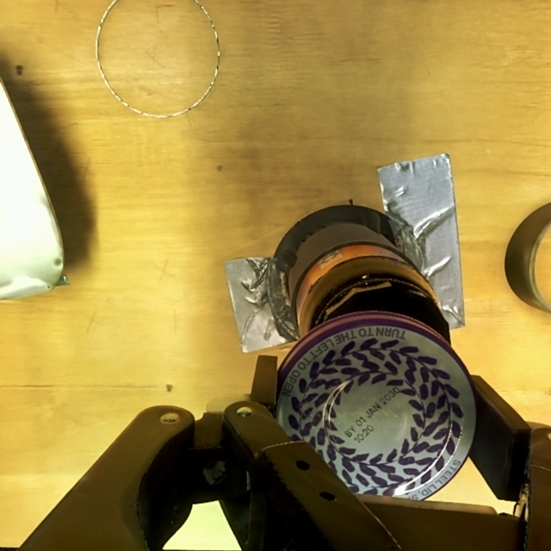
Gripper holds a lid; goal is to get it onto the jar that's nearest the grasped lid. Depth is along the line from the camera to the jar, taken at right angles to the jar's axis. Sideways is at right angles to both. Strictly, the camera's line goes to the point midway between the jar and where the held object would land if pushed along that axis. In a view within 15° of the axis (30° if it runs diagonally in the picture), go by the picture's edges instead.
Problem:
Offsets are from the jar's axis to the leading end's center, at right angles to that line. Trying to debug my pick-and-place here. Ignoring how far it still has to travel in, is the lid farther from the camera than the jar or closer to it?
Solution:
Closer
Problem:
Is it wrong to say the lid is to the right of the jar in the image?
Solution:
Yes
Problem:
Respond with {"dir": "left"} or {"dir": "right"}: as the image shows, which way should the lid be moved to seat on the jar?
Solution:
{"dir": "right"}
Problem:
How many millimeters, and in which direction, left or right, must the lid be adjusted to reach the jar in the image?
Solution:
13.0 mm, right
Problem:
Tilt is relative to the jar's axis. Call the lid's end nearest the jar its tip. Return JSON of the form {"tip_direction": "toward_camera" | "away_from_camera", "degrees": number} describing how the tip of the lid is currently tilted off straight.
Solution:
{"tip_direction": "away_from_camera", "degrees": 3.4}
